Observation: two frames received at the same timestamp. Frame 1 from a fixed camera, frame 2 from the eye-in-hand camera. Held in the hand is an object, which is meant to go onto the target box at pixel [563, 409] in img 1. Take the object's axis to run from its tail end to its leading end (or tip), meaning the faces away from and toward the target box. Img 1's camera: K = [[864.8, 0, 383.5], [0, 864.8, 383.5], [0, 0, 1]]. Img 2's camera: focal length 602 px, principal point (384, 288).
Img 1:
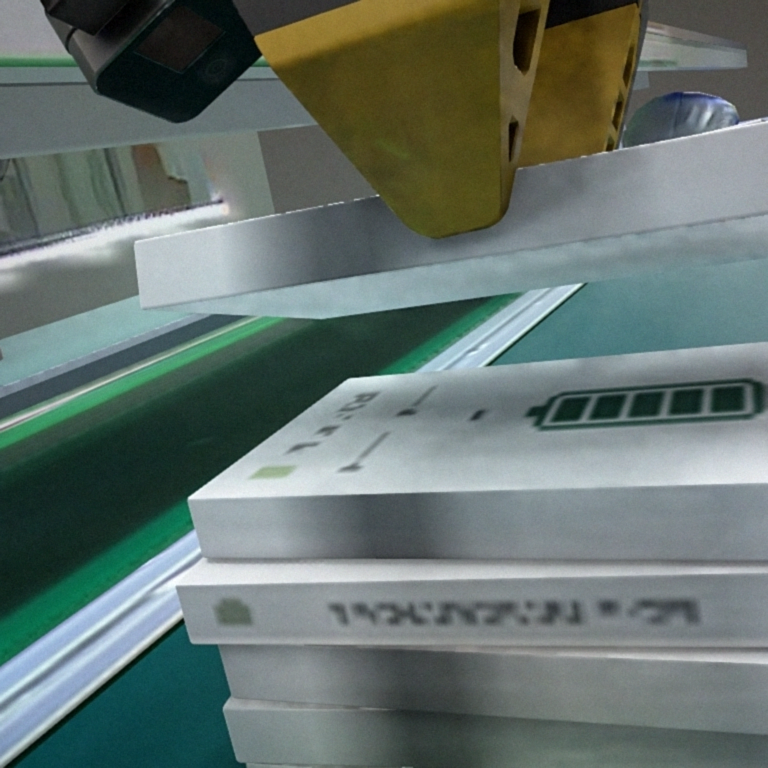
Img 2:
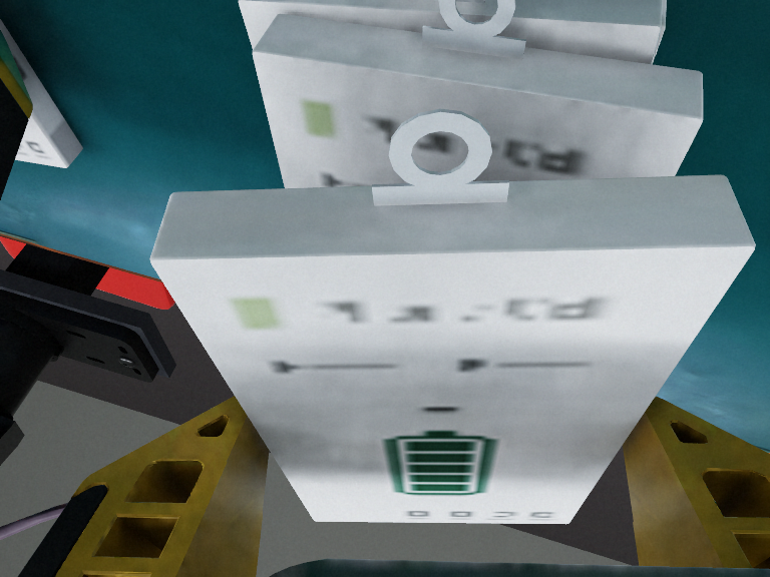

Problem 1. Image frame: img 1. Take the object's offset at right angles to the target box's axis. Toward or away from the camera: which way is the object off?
Away from the camera
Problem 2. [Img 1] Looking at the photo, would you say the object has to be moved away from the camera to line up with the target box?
No
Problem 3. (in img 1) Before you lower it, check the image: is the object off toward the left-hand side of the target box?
Yes
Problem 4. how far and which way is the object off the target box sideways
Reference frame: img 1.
2 mm left
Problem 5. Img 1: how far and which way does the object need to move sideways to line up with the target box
2 mm right
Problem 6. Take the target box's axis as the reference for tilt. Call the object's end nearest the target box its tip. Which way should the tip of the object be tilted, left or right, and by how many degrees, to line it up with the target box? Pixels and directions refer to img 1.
Right, 2 degrees
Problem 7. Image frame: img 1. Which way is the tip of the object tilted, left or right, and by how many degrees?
Left, 2 degrees
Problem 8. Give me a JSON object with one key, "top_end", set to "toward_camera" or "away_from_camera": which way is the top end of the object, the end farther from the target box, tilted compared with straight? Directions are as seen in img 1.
{"top_end": "away_from_camera"}
